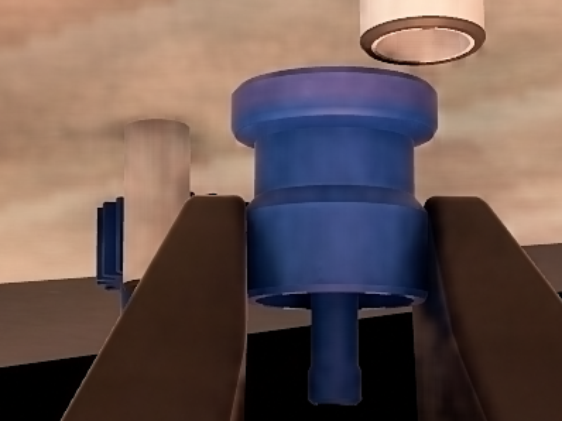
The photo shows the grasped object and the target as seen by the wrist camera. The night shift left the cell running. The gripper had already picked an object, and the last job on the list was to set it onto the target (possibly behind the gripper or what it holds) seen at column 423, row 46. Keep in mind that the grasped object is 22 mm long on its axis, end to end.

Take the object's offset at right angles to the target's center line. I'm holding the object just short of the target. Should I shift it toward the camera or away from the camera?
I should shift it toward the camera.

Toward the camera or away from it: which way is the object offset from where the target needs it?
Away

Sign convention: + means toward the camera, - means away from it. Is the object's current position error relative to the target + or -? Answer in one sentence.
The error is -.

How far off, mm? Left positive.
6.2 mm

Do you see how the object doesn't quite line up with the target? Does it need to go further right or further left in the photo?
It needs to go further right.

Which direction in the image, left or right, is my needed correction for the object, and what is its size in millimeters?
Right, 6.2 mm

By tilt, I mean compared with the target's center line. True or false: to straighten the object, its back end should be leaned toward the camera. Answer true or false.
true

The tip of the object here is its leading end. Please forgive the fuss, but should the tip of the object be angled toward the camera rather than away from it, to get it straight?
No
